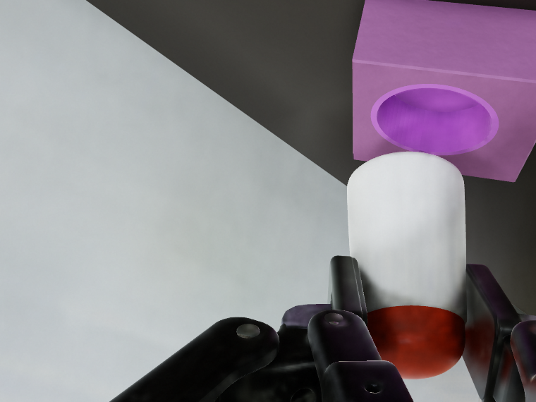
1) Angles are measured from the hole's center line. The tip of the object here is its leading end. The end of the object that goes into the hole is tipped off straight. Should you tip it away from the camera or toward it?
toward
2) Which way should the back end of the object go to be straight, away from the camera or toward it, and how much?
Away from the camera, 6 degrees.
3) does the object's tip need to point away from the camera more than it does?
no
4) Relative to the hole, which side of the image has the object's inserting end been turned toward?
Left
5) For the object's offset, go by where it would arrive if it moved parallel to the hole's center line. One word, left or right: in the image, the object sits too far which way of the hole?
left
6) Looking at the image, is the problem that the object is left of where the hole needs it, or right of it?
It's left of it.
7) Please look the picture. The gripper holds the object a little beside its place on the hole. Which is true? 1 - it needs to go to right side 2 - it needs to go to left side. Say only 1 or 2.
1
